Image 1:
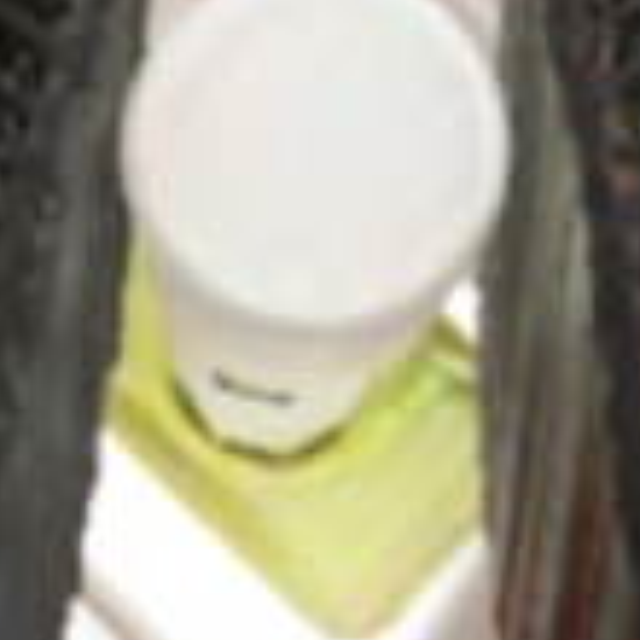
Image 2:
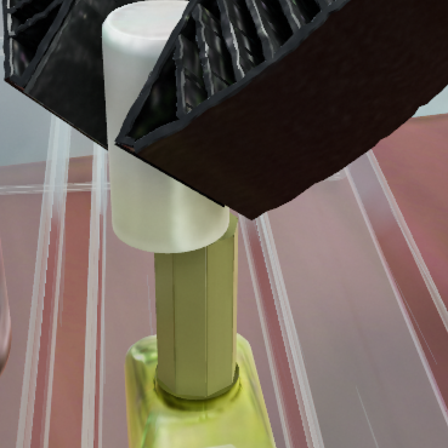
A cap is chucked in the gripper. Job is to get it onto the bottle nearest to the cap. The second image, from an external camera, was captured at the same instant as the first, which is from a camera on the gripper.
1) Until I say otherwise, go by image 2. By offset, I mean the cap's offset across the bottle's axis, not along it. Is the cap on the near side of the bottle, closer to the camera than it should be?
Yes

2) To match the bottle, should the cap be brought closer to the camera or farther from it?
Farther

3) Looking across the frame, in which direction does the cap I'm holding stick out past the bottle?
To the left.

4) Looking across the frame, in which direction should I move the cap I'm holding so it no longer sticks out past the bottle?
To the right.

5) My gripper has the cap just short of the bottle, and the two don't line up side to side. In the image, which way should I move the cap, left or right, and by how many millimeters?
Right, 4 mm
